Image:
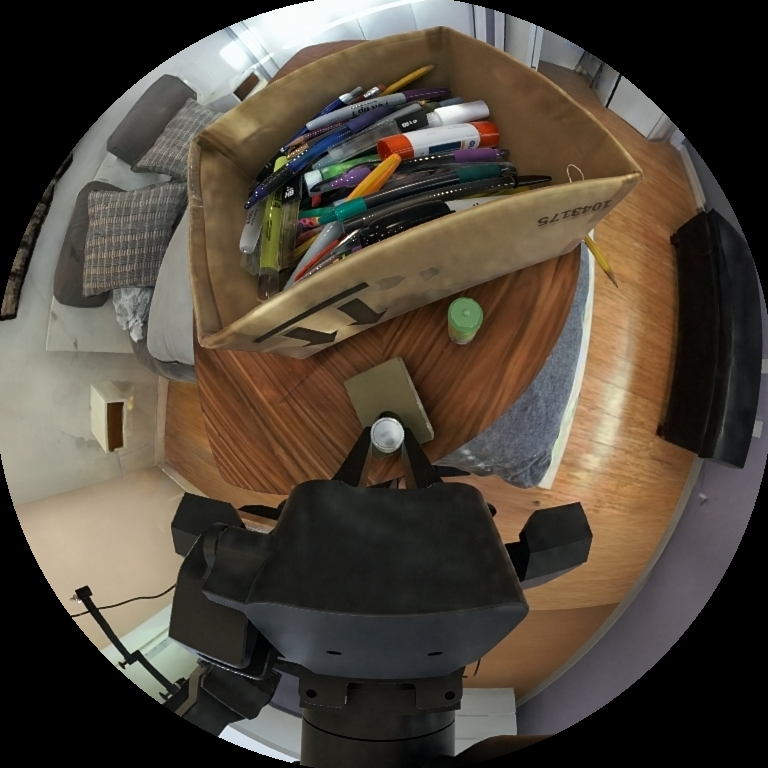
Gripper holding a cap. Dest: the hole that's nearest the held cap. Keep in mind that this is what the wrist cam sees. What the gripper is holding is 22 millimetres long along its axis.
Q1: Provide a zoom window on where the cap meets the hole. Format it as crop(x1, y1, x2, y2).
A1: crop(340, 390, 440, 490)
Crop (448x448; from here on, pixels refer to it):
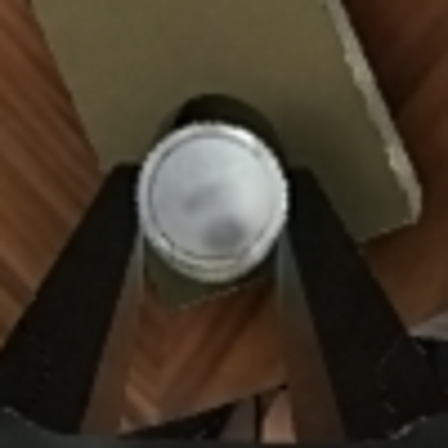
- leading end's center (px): [212, 216]
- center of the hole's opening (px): [216, 164]
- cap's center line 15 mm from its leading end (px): [213, 204]
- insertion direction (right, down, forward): [0.21, -0.04, 0.98]
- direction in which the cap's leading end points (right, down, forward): [0.00, 0.30, 0.95]
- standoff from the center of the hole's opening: 5.6 mm
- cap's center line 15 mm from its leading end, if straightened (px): [189, 243]
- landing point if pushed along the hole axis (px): [219, 207]
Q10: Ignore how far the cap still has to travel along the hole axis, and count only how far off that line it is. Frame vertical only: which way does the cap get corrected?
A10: Toward the top
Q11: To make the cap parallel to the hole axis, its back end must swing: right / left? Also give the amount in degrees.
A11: 11.6° left
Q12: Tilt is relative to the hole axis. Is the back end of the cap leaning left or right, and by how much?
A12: Right, 11.6°
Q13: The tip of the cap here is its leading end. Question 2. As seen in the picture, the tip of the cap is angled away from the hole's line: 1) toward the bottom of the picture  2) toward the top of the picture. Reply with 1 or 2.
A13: 1
